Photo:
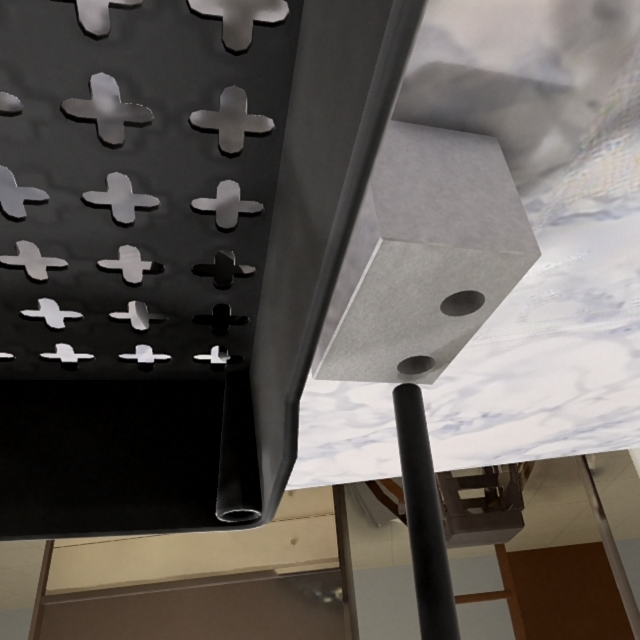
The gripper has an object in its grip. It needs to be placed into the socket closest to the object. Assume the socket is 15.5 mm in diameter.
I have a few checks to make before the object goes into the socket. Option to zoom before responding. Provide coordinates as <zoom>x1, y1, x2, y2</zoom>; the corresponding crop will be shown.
<zoom>310, 290, 510, 490</zoom>
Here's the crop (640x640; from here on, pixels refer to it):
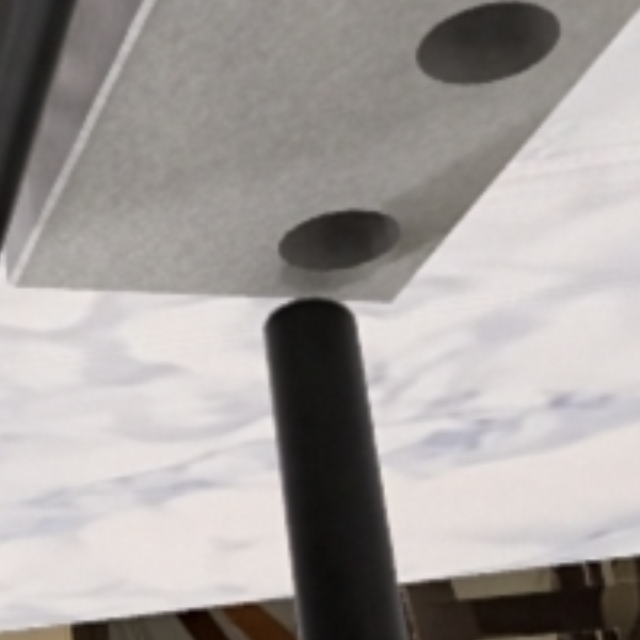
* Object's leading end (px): [308, 322]
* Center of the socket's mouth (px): [339, 241]
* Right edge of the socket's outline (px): [402, 229]
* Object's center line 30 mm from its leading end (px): [338, 536]
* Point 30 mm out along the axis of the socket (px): [384, 464]
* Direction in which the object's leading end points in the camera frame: [-0.02, -0.76, 0.65]

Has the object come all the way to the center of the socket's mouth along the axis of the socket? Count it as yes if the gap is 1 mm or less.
No
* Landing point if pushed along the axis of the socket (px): [300, 277]

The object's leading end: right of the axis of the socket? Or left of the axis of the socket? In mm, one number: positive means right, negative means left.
-5.8

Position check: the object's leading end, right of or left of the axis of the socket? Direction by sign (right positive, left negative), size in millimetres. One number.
-5.8

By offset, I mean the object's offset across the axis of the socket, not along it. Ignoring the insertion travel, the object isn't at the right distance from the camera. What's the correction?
Bring it closer to the camera.

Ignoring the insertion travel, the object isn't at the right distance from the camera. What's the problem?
It's too far from the camera.

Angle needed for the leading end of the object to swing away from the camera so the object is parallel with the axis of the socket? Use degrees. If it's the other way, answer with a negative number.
-7

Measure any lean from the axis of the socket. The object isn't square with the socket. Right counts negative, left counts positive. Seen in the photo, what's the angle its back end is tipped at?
2°
